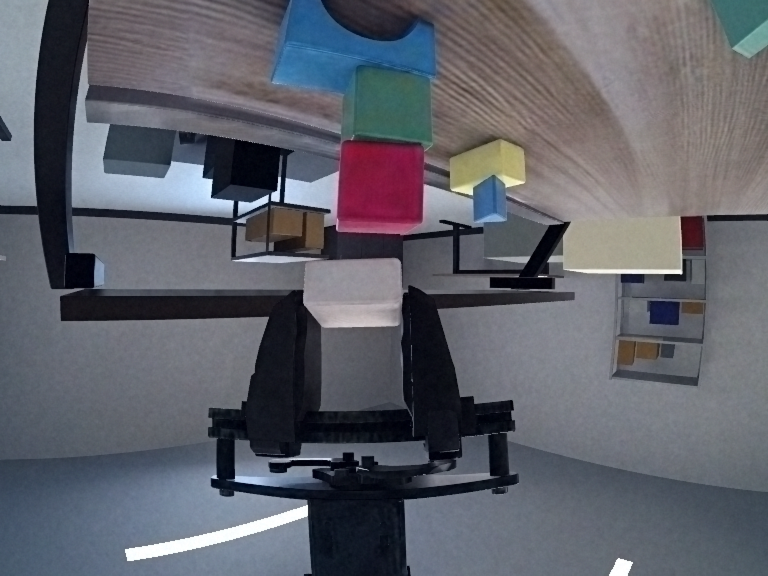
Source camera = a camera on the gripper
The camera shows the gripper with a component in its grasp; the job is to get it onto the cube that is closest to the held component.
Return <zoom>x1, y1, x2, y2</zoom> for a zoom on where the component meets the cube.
<zoom>210, 150, 450, 390</zoom>
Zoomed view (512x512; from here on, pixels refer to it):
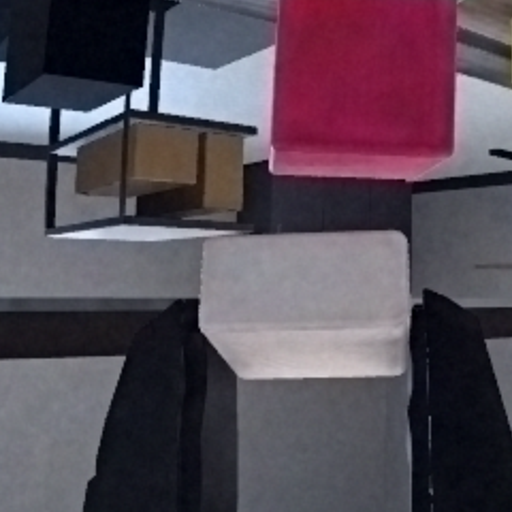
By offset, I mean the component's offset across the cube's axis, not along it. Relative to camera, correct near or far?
Far
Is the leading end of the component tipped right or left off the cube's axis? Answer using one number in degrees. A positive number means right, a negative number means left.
-1
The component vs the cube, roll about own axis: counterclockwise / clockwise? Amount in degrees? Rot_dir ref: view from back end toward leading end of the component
10 degrees counterclockwise
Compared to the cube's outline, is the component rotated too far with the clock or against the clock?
against
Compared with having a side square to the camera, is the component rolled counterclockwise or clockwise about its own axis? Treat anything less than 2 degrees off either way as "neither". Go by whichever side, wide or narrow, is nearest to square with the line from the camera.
counterclockwise
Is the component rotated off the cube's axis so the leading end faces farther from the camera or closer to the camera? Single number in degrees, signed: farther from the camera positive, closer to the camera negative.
21
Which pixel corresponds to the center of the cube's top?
[353, 167]
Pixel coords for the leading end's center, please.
[313, 267]
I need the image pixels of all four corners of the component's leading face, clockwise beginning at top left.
[202, 234], [406, 226], [405, 295], [239, 299]
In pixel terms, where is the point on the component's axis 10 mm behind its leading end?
[312, 325]
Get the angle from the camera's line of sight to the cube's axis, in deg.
81
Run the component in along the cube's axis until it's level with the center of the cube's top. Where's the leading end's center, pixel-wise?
[315, 159]
